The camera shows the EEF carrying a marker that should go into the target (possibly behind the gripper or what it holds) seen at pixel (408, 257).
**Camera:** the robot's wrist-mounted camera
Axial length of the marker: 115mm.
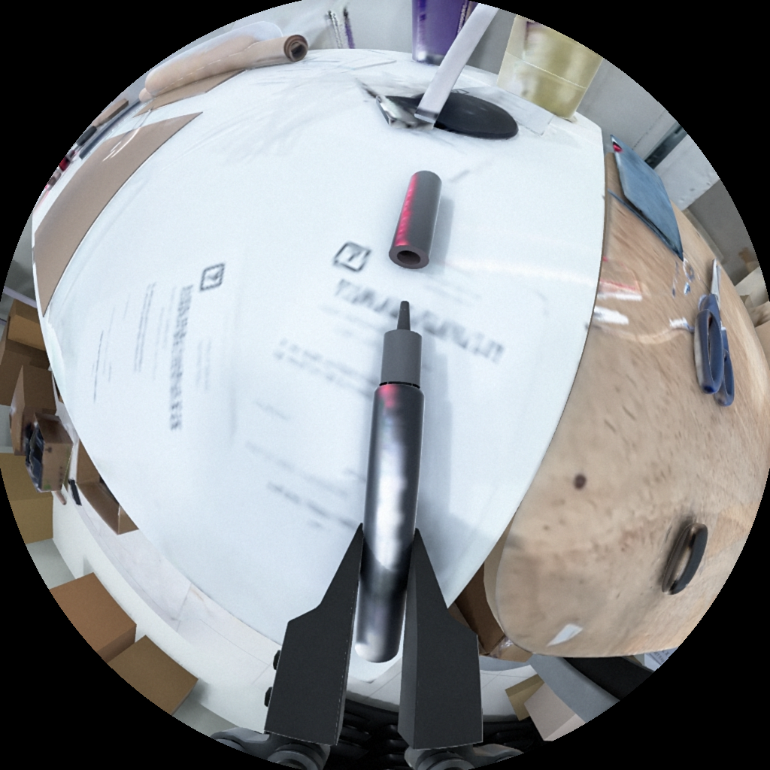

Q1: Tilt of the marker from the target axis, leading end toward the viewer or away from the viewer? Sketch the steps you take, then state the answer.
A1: If it were straight, the marker would be seen about 64° from end-on
It's seen about 59° from end-on
Its rear end leans 64 - 59 = 5° toward the viewer, so its leading end points away from the viewer
Answer: Away

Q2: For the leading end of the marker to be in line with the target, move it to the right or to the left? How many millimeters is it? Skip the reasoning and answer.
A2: 2.1 mm left

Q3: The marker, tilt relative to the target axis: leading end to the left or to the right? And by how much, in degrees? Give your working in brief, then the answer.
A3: Leading end at (405, 302)
50 mm back along its center line: (393, 467)
If it were straight, that would be at (369, 461)
The difference has a component of 23.6 px to the right
At about 3.56 px/mm, that's 23.6 / 3.56 = 6.6 mm
Its rear end leans asin(6.6 / 50) = 8° that way, so its leading end points to the left
Answer: 8° left

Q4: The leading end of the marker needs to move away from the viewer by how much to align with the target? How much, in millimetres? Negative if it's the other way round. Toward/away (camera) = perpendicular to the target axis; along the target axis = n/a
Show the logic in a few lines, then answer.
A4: Leading end at (405, 302), target at (408, 257)
Gap along the axis ≈ 22.1 mm
Pushed straight in, it lands at (416, 248)
Its miss has a component of 10.7 px toward the viewer
Scale that way ≈ 1.58 px/mm
Offset = 10.7 / 1.58 = 6.8 mm
Answer: 6.8

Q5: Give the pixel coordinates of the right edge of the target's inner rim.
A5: (420, 260)

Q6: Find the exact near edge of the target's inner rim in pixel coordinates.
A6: (410, 250)

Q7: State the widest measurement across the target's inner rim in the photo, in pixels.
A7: 24

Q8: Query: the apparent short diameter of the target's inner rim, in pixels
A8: 13

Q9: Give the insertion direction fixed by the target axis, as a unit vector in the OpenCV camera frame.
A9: [0.21, -0.97, 0.13]

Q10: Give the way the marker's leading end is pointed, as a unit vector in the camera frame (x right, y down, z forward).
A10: [0.08, -0.97, 0.23]
